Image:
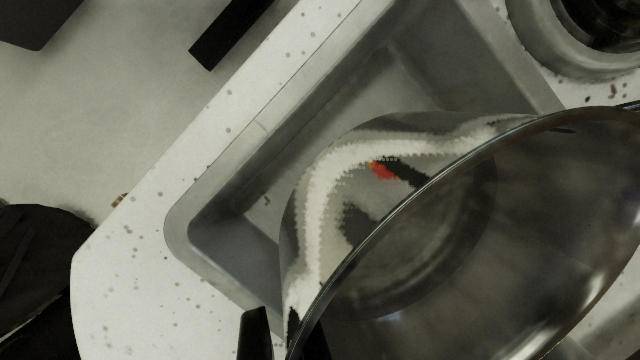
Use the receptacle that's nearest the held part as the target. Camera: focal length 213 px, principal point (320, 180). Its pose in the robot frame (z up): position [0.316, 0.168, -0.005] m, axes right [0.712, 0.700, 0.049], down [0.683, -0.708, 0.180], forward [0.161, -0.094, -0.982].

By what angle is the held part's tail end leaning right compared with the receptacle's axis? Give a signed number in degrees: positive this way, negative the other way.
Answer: 14

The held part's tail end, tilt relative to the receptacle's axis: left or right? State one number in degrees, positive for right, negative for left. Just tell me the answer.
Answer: 14

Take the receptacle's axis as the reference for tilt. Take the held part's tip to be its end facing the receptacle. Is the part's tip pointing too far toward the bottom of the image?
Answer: No

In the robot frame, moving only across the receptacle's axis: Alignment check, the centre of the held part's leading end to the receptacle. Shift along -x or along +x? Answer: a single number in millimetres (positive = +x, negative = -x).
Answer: 0.1

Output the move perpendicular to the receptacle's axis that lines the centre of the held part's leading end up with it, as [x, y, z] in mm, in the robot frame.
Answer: [0.1, 7.7, 0.0]

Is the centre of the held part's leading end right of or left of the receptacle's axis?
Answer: left

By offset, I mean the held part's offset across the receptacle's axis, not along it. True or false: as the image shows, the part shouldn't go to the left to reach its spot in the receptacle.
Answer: True

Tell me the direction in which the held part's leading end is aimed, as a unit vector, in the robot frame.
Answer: [-0.32, -0.01, -0.95]

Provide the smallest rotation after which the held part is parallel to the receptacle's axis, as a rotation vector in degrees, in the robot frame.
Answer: [0, -19, 0]

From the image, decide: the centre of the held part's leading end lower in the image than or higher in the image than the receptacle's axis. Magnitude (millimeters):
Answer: lower, 5.4 mm

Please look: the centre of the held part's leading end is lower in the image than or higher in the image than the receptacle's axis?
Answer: lower
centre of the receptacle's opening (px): (378, 197)
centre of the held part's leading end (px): (382, 218)
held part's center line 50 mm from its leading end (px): (458, 295)
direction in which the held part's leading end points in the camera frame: [-0.28, -0.39, 0.88]
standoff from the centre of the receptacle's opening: 26.2 mm
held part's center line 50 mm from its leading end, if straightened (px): (434, 272)
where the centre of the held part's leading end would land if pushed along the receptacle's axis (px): (369, 205)
